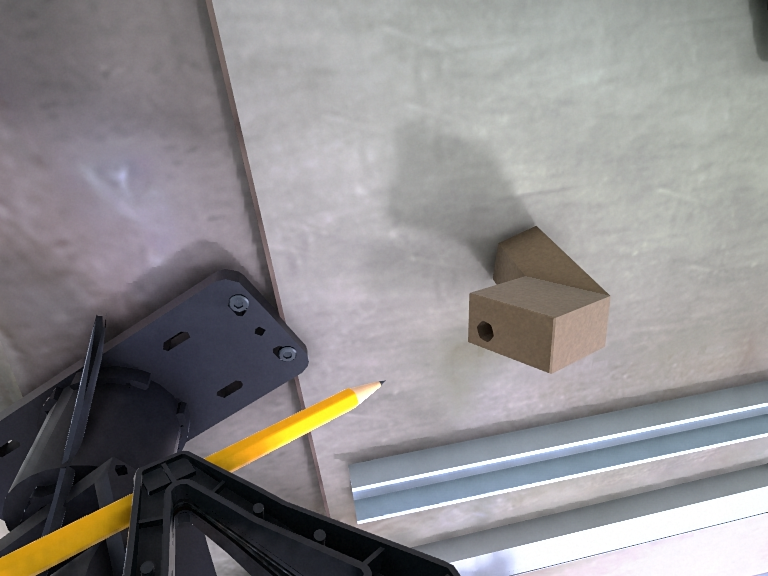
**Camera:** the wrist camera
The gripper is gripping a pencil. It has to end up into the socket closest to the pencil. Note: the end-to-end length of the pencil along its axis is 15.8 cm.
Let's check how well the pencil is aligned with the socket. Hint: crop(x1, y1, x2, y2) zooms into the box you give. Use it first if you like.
crop(270, 240, 510, 480)
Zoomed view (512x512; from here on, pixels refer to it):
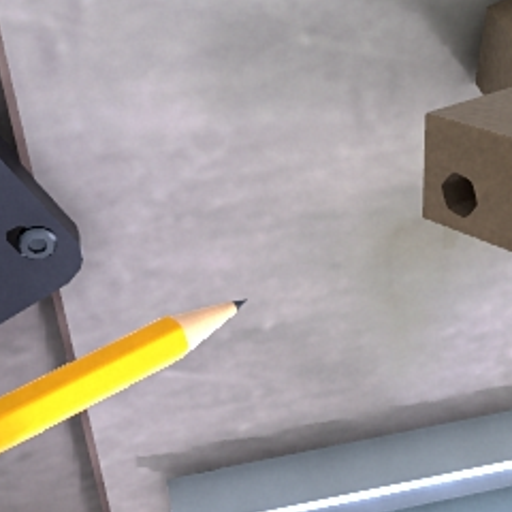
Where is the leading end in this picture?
(247, 299)
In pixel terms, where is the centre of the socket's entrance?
(459, 194)
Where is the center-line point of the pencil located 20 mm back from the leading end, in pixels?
(154, 346)
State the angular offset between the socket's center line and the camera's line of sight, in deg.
44.2
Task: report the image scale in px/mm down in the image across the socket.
5.3
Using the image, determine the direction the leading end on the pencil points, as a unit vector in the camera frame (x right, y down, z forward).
[0.73, -0.26, 0.63]
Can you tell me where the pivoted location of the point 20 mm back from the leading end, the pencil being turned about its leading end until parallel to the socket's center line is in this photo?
(148, 338)
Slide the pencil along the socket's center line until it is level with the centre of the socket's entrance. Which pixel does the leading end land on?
(451, 219)
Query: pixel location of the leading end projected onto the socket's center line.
(253, 272)
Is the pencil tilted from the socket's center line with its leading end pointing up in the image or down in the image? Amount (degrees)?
4.4° up
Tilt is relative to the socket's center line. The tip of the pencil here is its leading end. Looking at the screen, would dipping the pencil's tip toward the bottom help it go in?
Yes
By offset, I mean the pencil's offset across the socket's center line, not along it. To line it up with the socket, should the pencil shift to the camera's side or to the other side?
the camera's side
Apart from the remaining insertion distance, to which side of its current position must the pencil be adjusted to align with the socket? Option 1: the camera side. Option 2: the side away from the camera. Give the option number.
1
